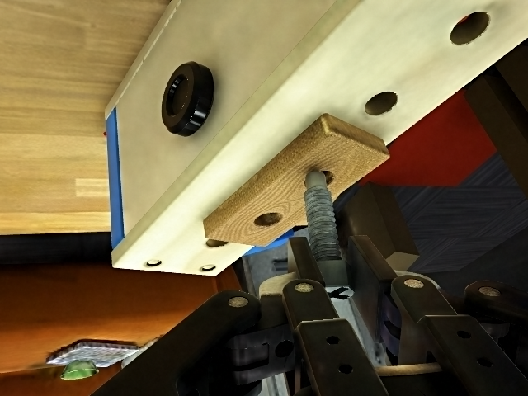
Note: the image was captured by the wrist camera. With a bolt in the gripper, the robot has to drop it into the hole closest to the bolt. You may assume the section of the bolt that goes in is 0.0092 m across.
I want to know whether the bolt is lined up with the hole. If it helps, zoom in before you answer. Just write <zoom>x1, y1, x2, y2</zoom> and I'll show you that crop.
<zoom>260, 120, 380, 240</zoom>
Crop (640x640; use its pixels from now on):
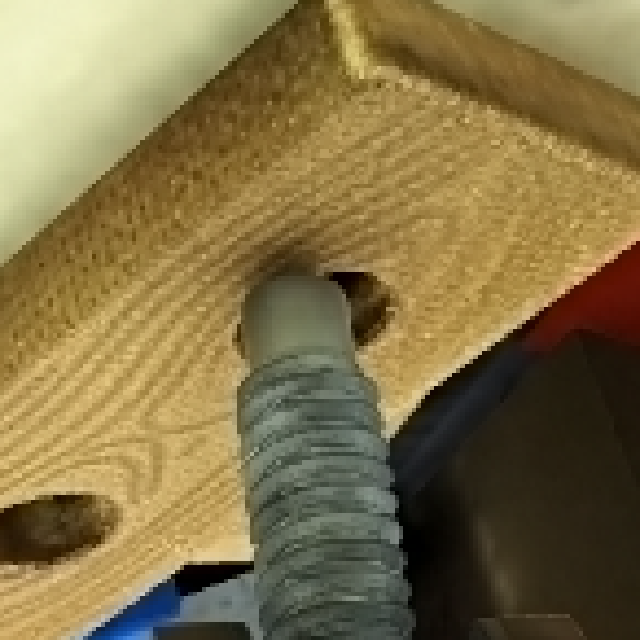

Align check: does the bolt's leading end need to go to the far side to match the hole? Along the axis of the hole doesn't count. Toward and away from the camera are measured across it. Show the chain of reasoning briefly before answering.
Leading end at [292, 300], hole at [316, 321]
Gap along the axis ≈ 2.9 mm
Pushed straight in, it lands at [283, 270]
Its miss has a component of 58.4 px to the near side
Scale that way ≈ 6.3 px/mm
Offset = 58.4 / 6.3 = 9.3 mm
Answer: yes

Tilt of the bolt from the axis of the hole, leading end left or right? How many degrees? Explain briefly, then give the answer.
Leading end at [292, 300]
20 mm back along its center line: [322, 519]
If it were straight, that would be at [365, 516]
The difference has a component of 40.8 px left
At about 13.39 px/mm, that's 40.8 / 13.39 = 3.0 mm
Its tail end leans asin(3.0 / 20) = 9° that way, so its leading end points right
Answer: 9° right

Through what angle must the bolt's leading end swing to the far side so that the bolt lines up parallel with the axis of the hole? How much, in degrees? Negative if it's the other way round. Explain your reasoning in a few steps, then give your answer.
If it were straight, the bolt would be seen about 59° from end-on
It's seen about 56° from end-on
Its tail end leans 59 - 56 = 3° to the near side, so its leading end points to the far side
Answer: -3
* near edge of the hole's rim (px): [303, 282]
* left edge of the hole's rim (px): [240, 346]
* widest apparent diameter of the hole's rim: 158 px
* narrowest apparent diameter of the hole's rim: 79 px
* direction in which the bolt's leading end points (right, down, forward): [-0.05, -0.85, 0.53]
